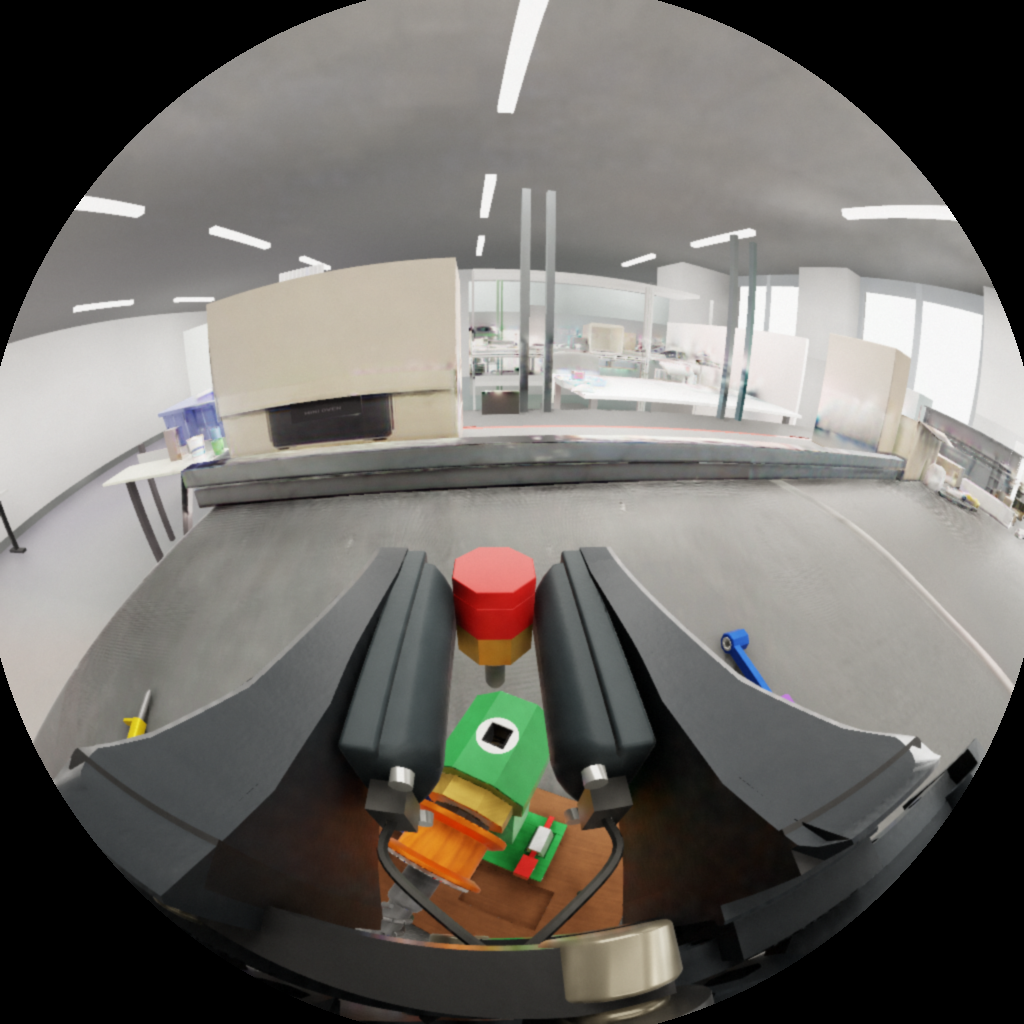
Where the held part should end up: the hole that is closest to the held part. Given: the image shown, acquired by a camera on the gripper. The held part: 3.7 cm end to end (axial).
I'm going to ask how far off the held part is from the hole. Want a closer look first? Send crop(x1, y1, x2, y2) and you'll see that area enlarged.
crop(400, 570, 590, 760)
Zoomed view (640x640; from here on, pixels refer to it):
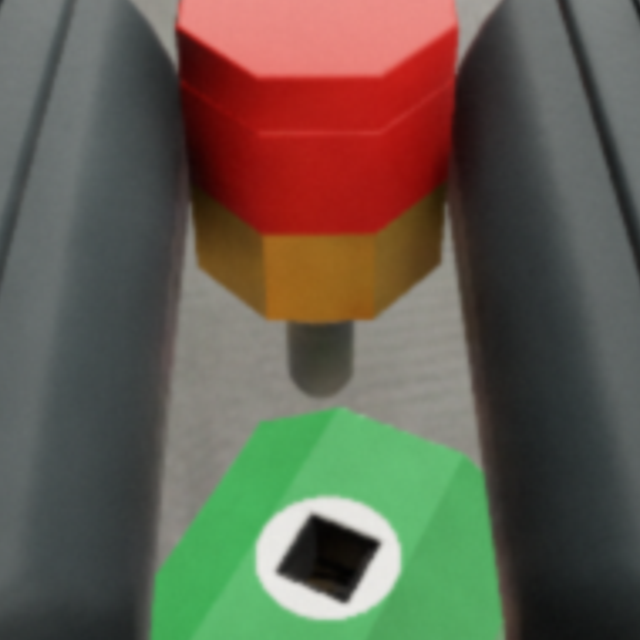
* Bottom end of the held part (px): (321, 383)
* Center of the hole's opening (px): (328, 556)
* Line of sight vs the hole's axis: 27 degrees
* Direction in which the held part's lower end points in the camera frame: [-0.02, 0.90, 0.43]
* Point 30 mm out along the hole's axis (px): (320, 373)

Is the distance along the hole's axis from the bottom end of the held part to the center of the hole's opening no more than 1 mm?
No
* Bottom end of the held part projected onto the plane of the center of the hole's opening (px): (327, 529)
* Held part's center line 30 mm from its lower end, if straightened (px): (310, 98)

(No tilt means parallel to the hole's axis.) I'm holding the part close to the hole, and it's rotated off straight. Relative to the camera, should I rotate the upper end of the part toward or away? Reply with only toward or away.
toward

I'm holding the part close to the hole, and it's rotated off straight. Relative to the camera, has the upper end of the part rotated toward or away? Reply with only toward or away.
away

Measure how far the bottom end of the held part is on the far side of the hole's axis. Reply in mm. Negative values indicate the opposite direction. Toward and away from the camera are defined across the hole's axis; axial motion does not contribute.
+2.9

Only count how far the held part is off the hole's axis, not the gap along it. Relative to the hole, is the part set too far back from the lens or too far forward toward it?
Too far back from the lens, 2.9 mm.
